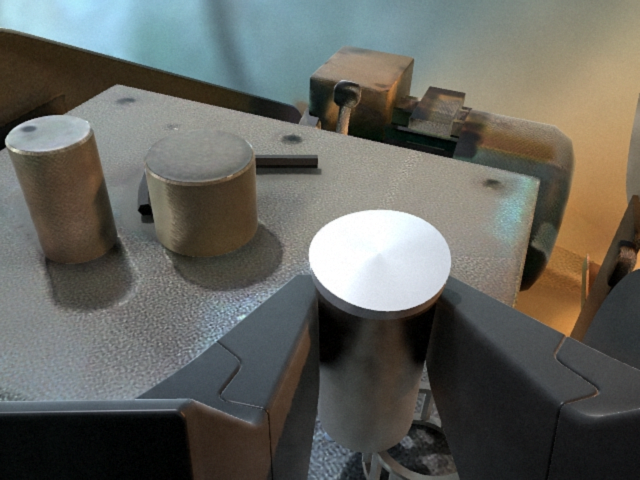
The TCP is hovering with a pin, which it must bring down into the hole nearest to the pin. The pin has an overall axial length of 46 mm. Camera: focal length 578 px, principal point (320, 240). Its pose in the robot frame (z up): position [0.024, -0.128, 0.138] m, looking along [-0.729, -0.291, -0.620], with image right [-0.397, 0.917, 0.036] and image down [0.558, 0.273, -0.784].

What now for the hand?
Swing the pin's upper end 6.1° to the far side, pivoting on its bottom. Move the pin 13 mm right. Then push it straight in.

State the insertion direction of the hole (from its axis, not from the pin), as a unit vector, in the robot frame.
[0.00, 0.00, -1.00]

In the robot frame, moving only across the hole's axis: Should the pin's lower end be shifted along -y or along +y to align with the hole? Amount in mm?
+y, 13 mm

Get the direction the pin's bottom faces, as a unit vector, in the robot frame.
[-0.11, 0.00, -0.99]

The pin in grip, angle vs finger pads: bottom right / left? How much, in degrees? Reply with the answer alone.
left, 0.2°

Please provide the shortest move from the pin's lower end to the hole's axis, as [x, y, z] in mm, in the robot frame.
[-1.5, 13.0, 0.0]

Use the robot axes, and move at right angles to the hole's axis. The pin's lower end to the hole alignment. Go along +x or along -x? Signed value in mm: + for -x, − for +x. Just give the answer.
1
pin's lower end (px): (365, 408)
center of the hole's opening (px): (427, 429)
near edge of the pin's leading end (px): (354, 452)
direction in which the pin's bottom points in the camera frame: [0.01, 0.72, 0.69]
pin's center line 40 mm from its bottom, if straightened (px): (385, 262)
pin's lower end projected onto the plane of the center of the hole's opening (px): (364, 412)
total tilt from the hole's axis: 6.1°
